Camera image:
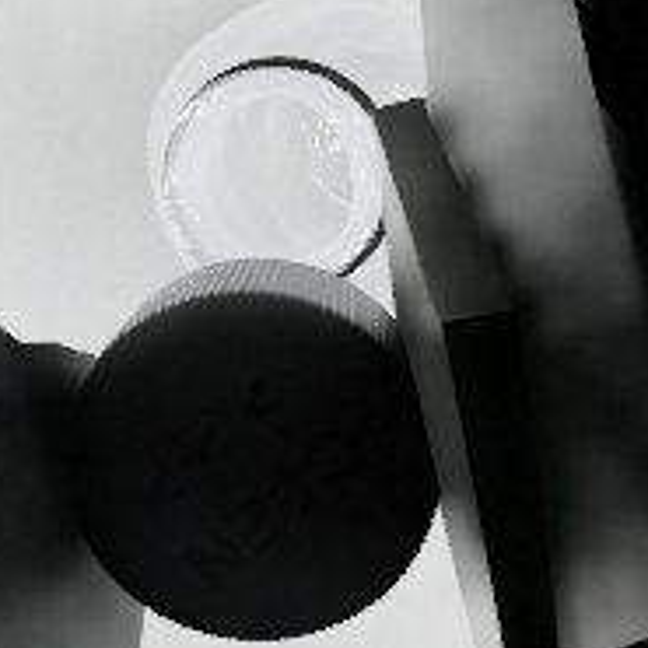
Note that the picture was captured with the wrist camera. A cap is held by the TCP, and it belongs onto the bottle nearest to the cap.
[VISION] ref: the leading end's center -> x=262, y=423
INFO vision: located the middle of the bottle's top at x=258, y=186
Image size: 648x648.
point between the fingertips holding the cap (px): x=258, y=320
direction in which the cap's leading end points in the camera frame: [0.04, -0.07, 1.00]

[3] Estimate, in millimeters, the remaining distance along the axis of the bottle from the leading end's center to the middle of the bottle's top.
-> Can't tell exactly from nearly end-on: about 21 to 35 mm. A side view would help.
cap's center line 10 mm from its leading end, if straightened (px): x=239, y=459
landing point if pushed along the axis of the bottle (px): x=312, y=346

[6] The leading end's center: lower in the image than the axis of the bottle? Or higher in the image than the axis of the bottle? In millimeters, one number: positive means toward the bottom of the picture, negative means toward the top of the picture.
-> 18.4

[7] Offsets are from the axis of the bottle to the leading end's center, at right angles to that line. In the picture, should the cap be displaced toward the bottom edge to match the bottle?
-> No

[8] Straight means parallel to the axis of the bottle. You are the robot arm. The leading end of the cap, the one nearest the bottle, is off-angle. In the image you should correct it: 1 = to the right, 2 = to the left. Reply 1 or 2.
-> 1

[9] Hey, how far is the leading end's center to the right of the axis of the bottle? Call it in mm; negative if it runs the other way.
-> 6.2
